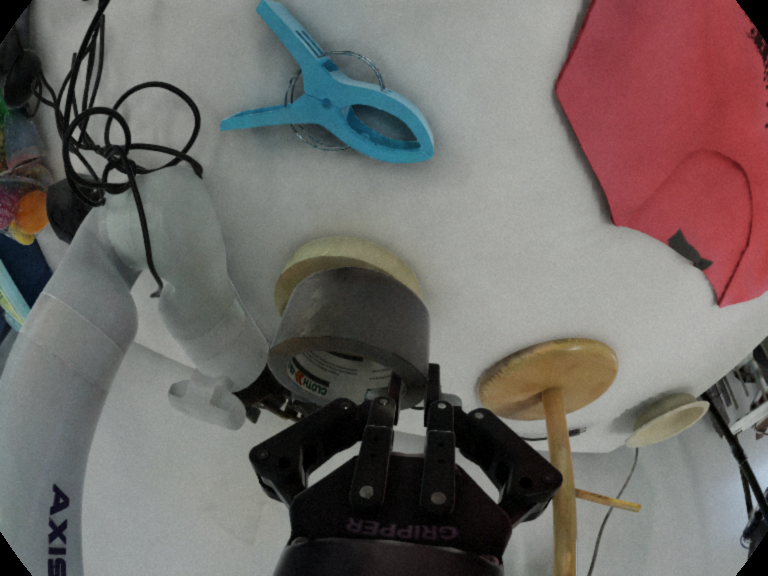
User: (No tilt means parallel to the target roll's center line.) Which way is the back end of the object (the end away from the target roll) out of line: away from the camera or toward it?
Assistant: Away from the camera
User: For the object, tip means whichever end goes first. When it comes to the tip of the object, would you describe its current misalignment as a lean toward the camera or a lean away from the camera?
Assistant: Toward
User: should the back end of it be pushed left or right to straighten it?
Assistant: left
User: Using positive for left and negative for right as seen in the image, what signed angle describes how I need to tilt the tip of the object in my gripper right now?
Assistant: -2°
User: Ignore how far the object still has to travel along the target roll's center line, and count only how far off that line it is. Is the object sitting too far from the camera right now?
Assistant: No
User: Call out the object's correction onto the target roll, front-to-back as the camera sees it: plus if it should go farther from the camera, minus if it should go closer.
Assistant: +15.2 mm
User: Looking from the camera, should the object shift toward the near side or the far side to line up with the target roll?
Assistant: Far side
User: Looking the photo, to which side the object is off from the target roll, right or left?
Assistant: Right
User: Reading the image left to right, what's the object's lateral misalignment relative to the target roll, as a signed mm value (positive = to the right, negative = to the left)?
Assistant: +10.4 mm
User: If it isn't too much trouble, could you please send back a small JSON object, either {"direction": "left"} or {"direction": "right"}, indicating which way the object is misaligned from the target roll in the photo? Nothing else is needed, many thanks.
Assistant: {"direction": "right"}
